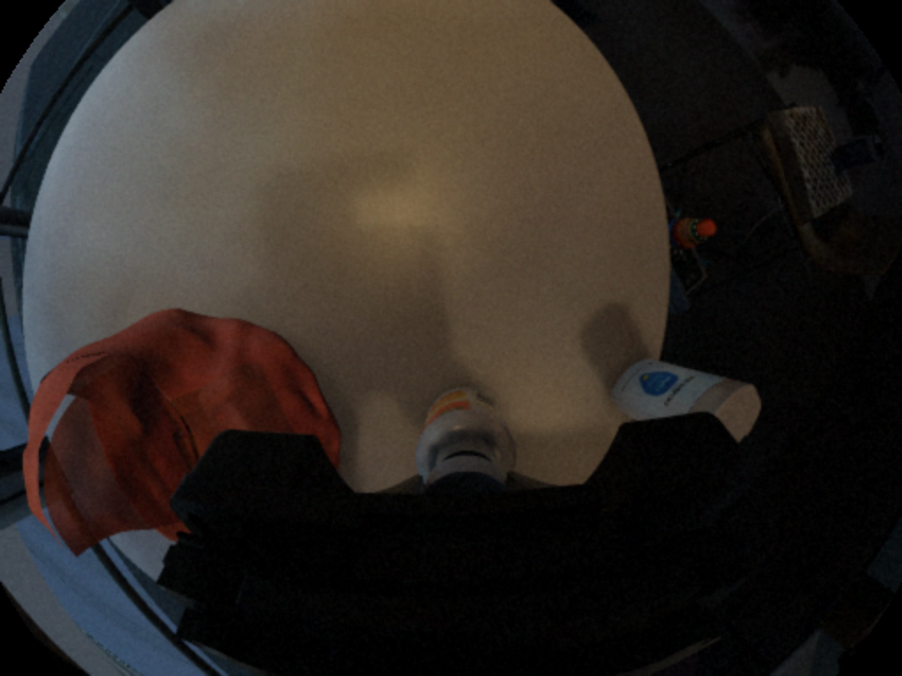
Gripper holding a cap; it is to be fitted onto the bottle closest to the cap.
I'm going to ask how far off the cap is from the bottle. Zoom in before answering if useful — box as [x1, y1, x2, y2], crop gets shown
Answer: [370, 400, 550, 580]
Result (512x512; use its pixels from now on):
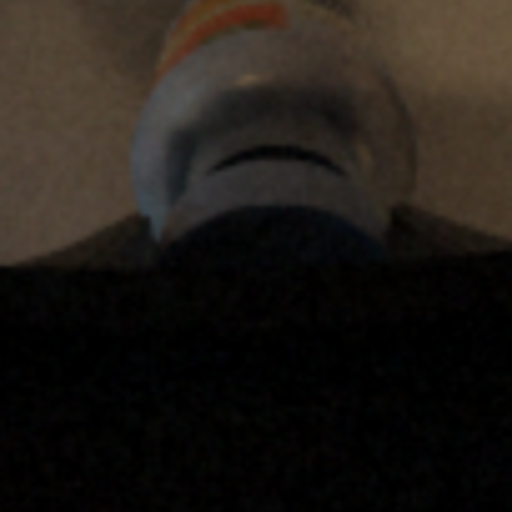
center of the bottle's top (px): [275, 226]
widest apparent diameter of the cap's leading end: 228 px
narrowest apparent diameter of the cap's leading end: 180 px
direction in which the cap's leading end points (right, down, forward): [0.03, -0.19, 0.98]
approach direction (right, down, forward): [0.03, -0.07, 1.00]
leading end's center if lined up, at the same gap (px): [276, 242]
